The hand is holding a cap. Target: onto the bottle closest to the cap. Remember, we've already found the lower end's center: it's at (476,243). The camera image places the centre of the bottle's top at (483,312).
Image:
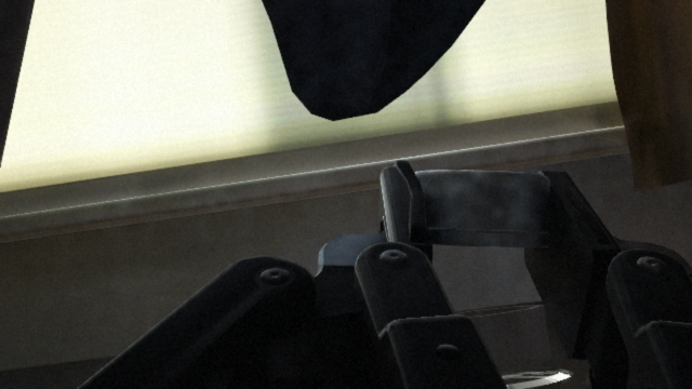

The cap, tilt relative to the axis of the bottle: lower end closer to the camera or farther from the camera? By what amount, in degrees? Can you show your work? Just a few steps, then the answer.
If it were straight, the cap would be seen about 92° from end-on
It's seen about 88° from end-on
Its upper end leans 92 - 88 = 4° closer to the camera, so its lower end points farther from the camera
So: 4° farther
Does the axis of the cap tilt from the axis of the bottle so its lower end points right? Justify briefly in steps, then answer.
Lower end at (476,243)
10 mm back along its center line: (477,194)
If it were straight, that would be at (469,194)
The difference has a component of 8.4 px right
At about 5.01 px/mm, that's 8.4 / 5.01 = 1.7 mm
Its upper end leans asin(1.7 / 10) = 10° that way, so its lower end points left
So: No
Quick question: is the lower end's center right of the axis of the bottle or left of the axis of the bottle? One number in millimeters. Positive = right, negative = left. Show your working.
Lower end at (476,243), bottle at (483,312)
Gap along the axis ≈ 13.5 mm
Pushed straight on, it lands at (485,311)
Its miss has a component of 2.4 px right
Scale that way ≈ 5.11 px/mm
Offset = 2.4 / 5.11 = 0.5 mm
So: 0.5
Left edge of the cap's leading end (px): (405,241)
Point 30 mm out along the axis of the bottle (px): (462,162)
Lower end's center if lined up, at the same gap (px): (473,243)
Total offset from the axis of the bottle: 2.6 mm
